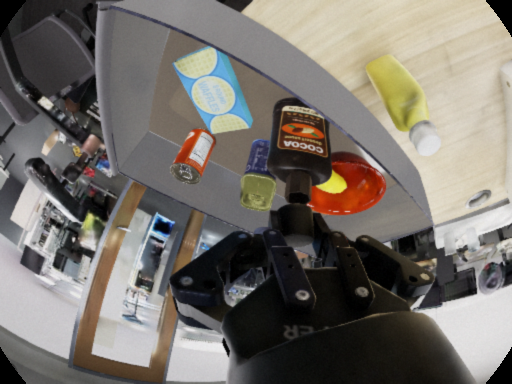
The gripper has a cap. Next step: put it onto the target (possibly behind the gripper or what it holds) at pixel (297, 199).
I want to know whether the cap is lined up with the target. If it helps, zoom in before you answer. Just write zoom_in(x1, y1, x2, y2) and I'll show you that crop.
zoom_in(250, 180, 350, 280)
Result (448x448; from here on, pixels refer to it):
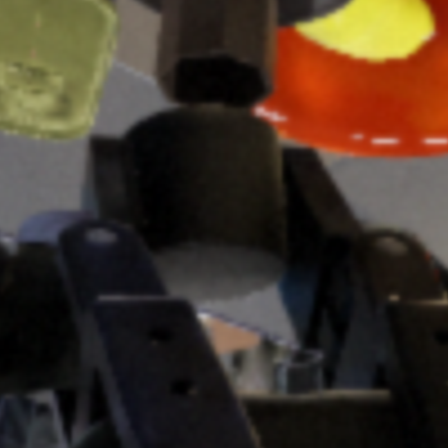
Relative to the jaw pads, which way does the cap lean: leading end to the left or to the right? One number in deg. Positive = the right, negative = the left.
0
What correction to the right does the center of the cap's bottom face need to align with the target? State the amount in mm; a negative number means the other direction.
+2.1
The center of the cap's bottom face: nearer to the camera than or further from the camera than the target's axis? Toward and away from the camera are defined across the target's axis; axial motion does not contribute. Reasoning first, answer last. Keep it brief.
Leading end at [198, 145], target at [214, 85]
Gap along the axis ≈ 19.3 mm
Pushed straight on, it lands at [206, 60]
Its miss has a component of 24.4 px nearer to the camera
Scale that way ≈ 2.71 px/mm
Offset = 24.4 / 2.71 = 9.0 mm
Answer: Nearer
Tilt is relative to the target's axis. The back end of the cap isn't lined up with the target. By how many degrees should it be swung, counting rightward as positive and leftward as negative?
-7°
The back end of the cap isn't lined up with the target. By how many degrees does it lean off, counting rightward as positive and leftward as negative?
+7°
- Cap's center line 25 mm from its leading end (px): [202, 270]
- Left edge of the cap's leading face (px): [117, 147]
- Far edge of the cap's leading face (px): [196, 182]
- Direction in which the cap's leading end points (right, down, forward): [0.06, -0.82, 0.57]
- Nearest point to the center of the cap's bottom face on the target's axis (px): [207, 168]
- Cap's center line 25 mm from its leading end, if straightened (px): [186, 270]
